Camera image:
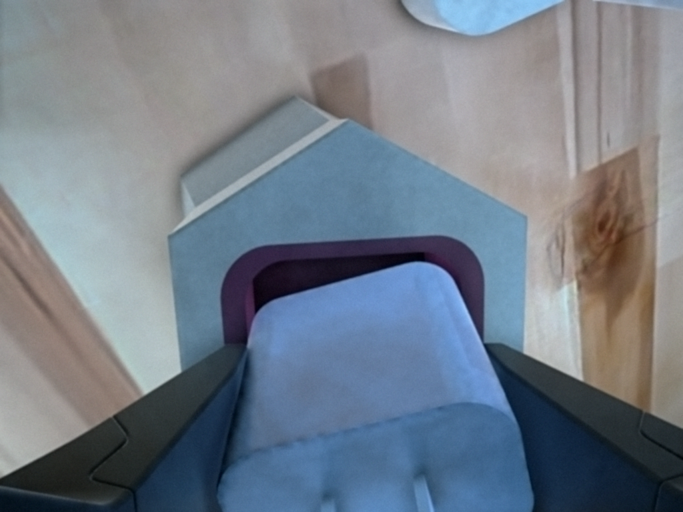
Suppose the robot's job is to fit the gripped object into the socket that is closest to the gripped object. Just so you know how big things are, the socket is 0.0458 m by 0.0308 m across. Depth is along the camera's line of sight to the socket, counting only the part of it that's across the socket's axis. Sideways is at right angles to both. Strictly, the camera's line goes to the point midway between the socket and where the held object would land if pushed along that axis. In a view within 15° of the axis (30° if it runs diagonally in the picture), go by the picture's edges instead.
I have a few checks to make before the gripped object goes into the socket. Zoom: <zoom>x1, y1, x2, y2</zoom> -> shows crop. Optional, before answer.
<zoom>140, 142, 510, 512</zoom>
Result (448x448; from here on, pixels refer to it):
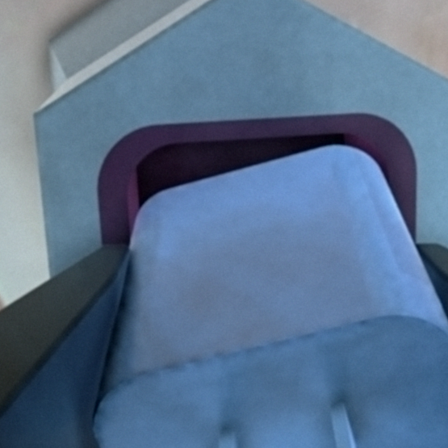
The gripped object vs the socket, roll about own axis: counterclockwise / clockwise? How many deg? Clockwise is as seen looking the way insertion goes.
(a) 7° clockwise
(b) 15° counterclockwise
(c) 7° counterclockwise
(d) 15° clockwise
b
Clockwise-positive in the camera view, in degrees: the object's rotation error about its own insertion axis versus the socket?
-15°
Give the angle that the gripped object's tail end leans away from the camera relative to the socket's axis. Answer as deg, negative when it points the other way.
9
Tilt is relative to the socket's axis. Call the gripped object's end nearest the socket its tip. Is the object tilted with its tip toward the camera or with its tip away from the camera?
It's tilted 9° with its tip toward the camera.
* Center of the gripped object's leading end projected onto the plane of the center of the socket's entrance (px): (261, 223)
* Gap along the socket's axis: 7 mm
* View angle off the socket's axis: 20°
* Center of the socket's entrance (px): (261, 223)
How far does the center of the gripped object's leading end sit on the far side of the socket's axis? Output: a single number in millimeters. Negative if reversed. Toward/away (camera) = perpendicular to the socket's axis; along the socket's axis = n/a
0
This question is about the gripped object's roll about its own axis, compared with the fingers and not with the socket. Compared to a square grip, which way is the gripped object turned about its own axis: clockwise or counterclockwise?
Counterclockwise
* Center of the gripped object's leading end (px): (266, 236)
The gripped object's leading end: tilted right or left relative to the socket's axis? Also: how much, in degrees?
Right, 8°
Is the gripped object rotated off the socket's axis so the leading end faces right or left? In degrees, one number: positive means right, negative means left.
8
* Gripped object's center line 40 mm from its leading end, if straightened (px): (315, 357)
